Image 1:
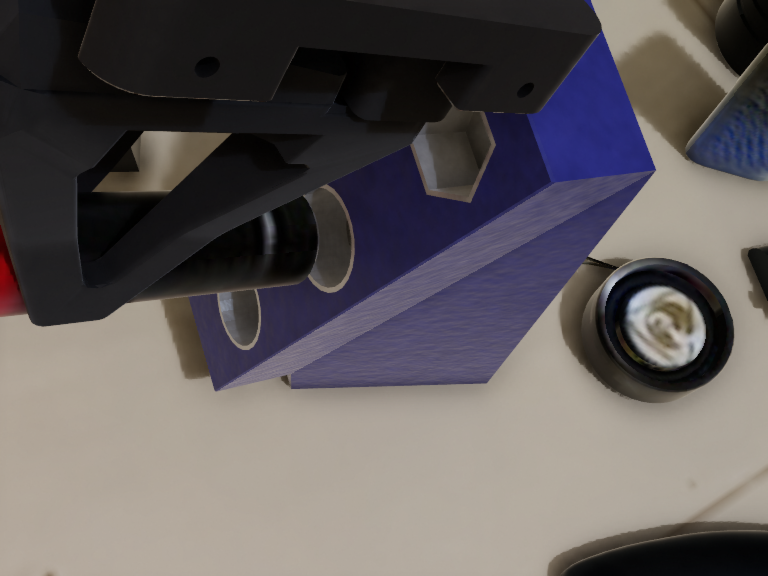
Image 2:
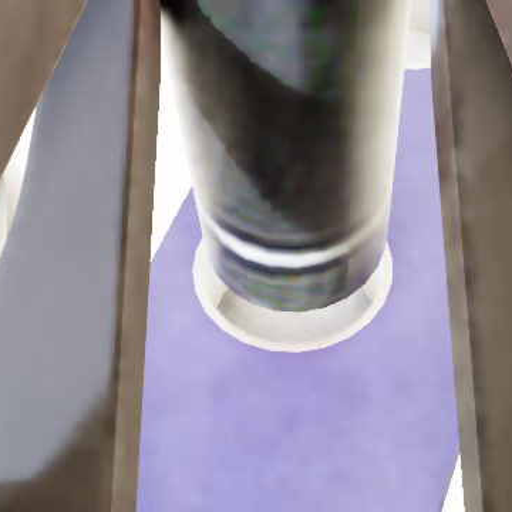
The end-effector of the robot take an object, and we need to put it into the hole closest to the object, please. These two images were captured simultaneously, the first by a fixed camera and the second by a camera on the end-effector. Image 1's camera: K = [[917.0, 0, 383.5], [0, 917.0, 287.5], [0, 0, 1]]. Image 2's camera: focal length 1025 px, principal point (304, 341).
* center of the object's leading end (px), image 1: (294, 236)
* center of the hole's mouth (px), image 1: (323, 238)
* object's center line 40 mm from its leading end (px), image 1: (132, 247)
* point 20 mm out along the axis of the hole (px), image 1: (247, 248)
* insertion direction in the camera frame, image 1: [0.81, -0.15, 0.57]
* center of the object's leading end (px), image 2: (295, 238)
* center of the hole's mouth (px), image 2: (292, 266)
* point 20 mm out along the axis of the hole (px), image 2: (288, 164)
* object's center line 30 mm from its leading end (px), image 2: (286, 77)
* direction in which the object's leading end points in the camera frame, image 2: [0.02, 0.43, 0.90]
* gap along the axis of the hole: 8.1 mm
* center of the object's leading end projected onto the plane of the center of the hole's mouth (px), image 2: (296, 275)
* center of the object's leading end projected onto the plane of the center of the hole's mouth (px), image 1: (324, 232)

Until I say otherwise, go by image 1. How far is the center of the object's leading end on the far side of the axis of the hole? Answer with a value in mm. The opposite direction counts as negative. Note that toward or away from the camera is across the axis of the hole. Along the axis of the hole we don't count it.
-0.9

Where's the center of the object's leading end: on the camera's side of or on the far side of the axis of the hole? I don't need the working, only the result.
camera's side

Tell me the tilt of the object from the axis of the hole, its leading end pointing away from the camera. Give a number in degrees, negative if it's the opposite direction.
5

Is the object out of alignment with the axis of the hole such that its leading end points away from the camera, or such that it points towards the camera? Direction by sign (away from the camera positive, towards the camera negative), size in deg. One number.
5

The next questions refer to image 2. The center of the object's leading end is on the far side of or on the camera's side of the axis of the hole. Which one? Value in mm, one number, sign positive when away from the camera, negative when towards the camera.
-1.6

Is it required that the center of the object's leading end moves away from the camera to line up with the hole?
yes
